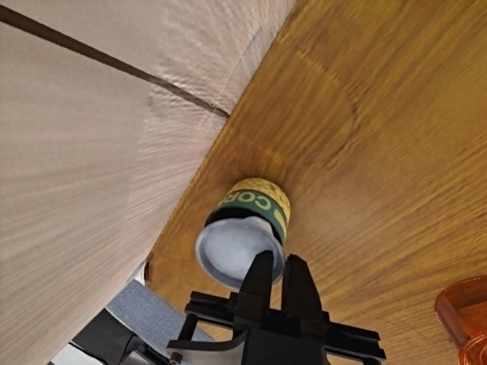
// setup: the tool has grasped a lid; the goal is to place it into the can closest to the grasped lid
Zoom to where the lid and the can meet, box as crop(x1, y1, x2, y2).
crop(180, 170, 350, 340)
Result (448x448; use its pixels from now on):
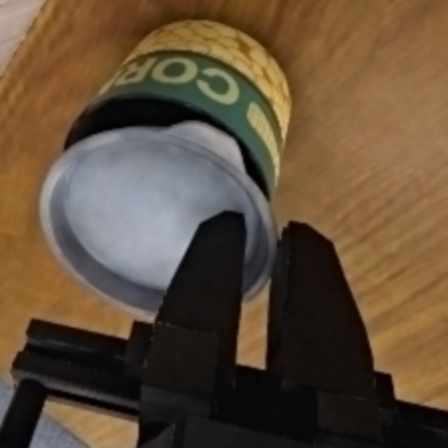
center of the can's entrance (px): (160, 188)
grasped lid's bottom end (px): (160, 212)
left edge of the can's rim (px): (68, 141)
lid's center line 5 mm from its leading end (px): (156, 225)
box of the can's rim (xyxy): [67, 97, 265, 268]
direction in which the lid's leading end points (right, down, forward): [0.20, -0.39, 0.90]
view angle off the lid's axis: 44°
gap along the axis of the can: 6.3 mm
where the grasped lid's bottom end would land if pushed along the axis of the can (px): (166, 197)
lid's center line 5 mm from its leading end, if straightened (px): (154, 225)
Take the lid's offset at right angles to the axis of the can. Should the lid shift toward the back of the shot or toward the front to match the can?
Toward the front
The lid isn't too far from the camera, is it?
Yes, it is.
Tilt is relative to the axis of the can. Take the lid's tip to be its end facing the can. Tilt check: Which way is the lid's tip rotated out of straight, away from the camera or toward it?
The tip is rotated 3° away from the camera.
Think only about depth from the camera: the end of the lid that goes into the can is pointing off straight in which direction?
Away from the camera
